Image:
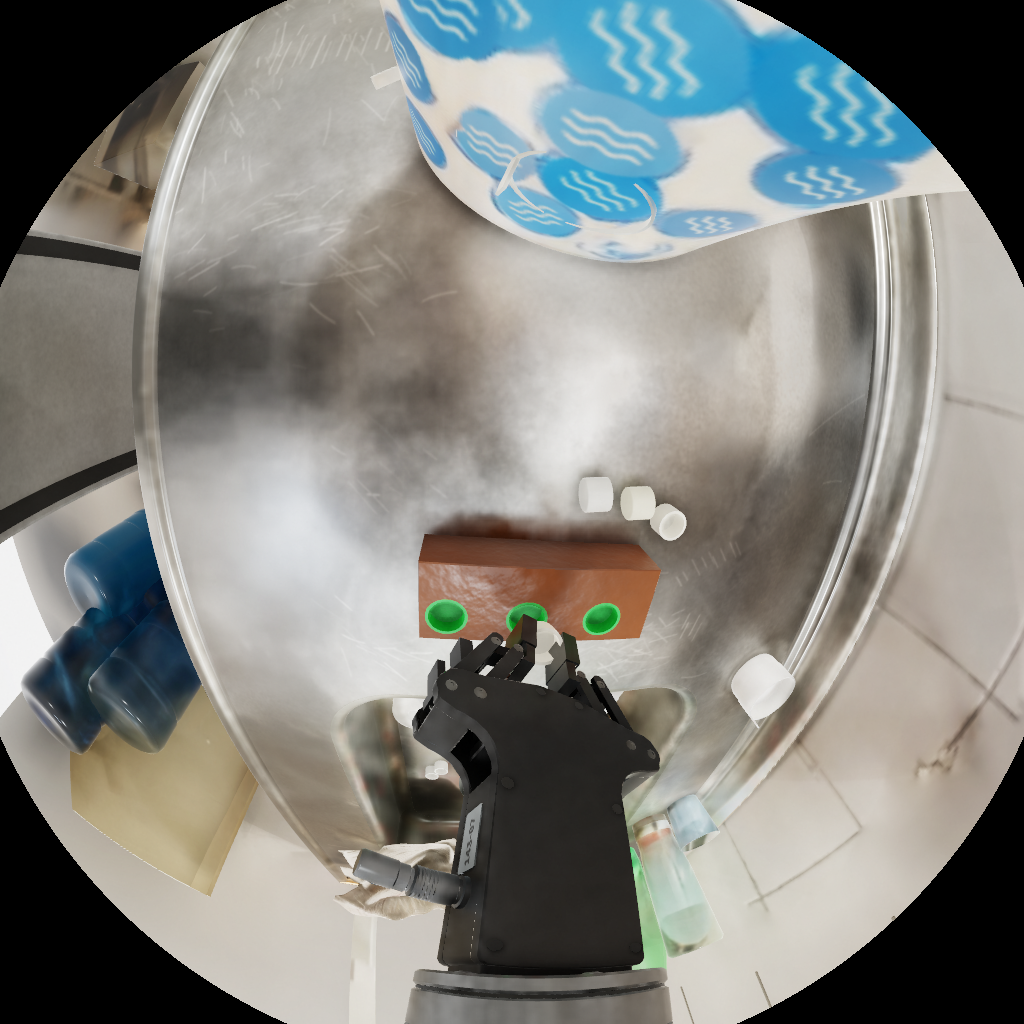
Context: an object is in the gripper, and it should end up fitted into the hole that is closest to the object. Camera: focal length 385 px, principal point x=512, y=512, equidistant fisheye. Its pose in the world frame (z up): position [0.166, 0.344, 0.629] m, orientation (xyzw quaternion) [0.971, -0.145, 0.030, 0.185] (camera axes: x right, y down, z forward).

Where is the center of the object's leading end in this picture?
x=538, y=638

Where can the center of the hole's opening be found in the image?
x=526, y=619

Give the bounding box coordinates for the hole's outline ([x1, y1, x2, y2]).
[508, 605, 544, 633]

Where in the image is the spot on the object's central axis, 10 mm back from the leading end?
x=542, y=644

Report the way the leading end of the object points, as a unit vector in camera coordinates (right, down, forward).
[-0.12, 0.03, 0.99]

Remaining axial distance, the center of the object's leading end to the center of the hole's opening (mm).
17 mm

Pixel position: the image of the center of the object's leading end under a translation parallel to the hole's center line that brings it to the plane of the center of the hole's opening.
x=532, y=618

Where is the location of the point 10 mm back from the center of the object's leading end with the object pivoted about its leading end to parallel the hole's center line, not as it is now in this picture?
x=541, y=651

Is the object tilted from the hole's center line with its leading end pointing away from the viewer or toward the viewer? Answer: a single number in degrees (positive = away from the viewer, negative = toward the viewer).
21

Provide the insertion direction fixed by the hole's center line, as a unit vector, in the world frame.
[0.00, 0.00, -1.00]

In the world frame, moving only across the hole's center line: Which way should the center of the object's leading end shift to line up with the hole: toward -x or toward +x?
-x

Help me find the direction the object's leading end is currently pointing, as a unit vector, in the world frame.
[-0.12, -0.36, -0.93]

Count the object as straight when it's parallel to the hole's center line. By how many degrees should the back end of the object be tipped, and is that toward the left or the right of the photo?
6°, toward the left.

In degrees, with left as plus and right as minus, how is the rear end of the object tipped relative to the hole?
-6°

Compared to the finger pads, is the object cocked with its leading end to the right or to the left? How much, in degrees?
0°
